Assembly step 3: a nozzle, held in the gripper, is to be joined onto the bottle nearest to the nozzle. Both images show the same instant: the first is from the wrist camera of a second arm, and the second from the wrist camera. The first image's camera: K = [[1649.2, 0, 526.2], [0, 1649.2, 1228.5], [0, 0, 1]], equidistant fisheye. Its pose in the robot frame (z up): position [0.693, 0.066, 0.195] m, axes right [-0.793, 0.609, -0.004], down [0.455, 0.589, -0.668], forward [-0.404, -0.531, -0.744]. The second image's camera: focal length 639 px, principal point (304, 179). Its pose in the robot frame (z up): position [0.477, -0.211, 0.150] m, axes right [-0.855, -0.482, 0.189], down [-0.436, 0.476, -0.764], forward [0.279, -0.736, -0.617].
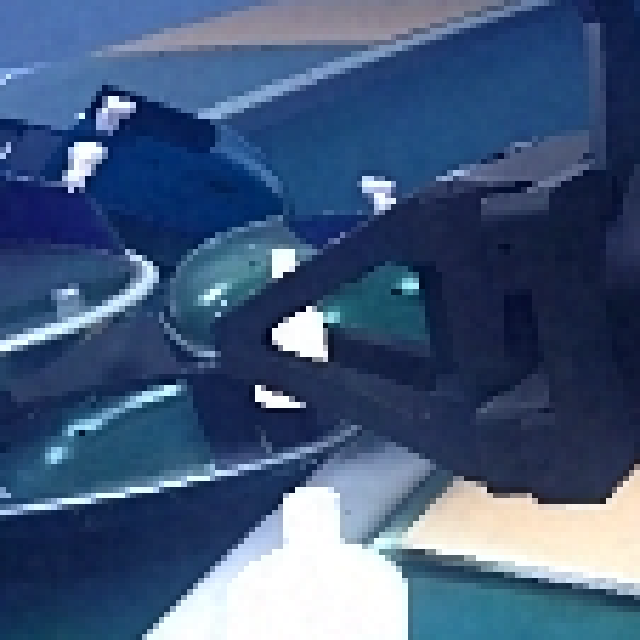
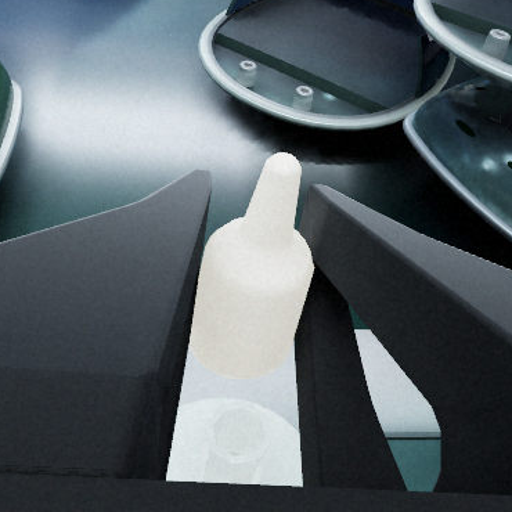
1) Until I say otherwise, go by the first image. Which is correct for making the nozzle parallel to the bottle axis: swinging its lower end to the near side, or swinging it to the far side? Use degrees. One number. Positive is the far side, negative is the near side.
1

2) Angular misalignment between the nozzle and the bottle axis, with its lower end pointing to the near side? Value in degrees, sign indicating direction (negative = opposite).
1
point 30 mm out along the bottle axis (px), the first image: (301, 386)

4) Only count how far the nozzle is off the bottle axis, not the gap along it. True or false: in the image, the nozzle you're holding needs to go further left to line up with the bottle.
False

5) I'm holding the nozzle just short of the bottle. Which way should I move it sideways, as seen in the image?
Right.
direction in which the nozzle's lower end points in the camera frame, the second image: [-0.19, 0.78, 0.59]
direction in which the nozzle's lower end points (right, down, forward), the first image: [0.03, 0.68, 0.73]
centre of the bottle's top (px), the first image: (309, 497)
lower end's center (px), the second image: (240, 334)
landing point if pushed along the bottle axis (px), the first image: (301, 502)

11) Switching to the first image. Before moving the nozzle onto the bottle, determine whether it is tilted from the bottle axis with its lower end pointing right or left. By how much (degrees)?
right, 1°
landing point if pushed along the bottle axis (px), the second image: (221, 427)
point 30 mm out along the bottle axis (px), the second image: (261, 334)

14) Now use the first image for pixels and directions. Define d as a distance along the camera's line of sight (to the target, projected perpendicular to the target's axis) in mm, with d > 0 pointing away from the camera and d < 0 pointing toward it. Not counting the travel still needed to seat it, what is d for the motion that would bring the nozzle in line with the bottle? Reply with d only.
3
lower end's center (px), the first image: (293, 394)
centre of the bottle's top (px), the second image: (238, 431)
